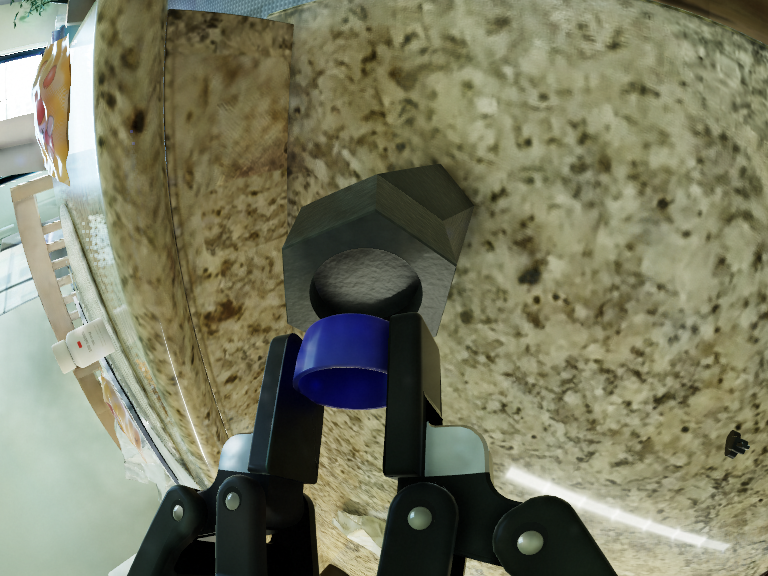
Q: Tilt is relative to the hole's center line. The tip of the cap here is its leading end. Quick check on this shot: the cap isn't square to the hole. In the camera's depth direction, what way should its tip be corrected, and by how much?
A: Away from the camera, 15°

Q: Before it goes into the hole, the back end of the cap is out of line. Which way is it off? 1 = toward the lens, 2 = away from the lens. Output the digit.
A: 2

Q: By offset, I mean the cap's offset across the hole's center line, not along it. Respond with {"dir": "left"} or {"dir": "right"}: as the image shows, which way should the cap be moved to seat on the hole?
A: {"dir": "right"}

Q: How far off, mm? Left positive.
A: 2.0 mm
